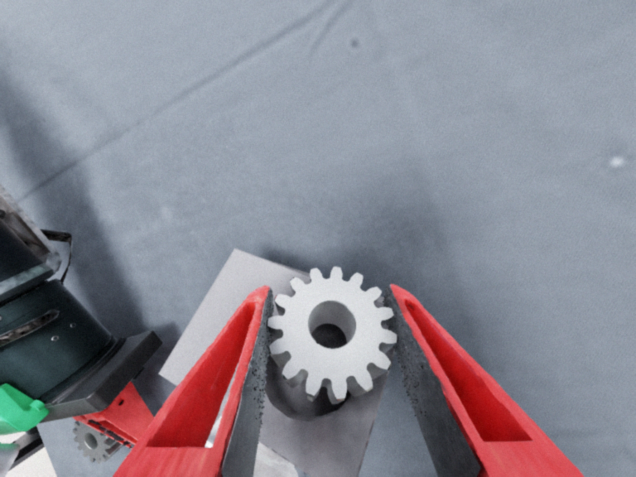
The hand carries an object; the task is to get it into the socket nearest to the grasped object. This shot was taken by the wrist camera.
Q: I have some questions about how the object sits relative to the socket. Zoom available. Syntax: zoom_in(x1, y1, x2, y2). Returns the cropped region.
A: zoom_in(190, 240, 420, 470)
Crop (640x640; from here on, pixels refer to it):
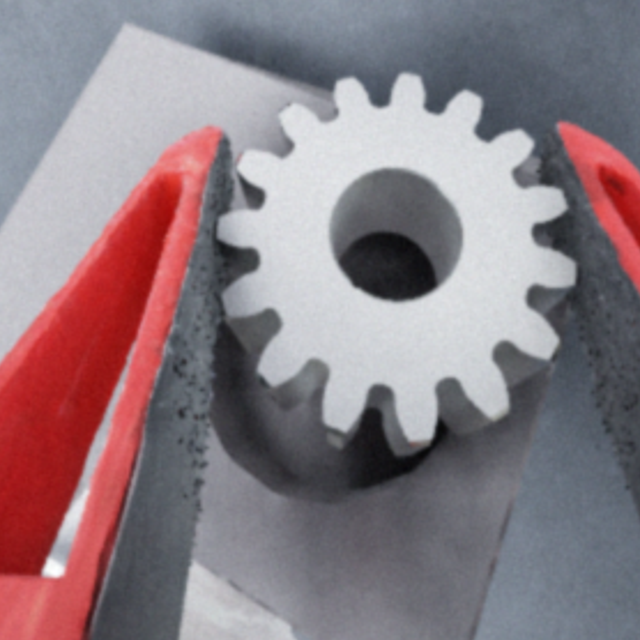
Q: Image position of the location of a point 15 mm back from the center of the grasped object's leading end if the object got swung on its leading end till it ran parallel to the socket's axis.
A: (366, 270)
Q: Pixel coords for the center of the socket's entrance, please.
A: (327, 333)
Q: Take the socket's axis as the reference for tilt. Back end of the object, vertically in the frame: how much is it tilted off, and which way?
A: 7°, up
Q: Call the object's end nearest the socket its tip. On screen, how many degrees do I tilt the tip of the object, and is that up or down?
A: 7°, up
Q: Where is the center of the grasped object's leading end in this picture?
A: (384, 284)
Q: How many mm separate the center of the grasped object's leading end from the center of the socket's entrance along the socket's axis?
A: Hard to tell when looking along the axis: about 0 to 11 mm. A side view would settle it.
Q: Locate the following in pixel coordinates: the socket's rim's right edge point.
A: (470, 331)
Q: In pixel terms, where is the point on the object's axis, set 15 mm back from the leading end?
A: (390, 256)
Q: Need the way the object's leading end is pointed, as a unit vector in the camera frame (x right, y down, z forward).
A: [-0.02, 0.57, 0.82]
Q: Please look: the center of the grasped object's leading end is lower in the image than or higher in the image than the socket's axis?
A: Higher
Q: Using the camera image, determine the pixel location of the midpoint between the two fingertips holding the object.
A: (385, 185)
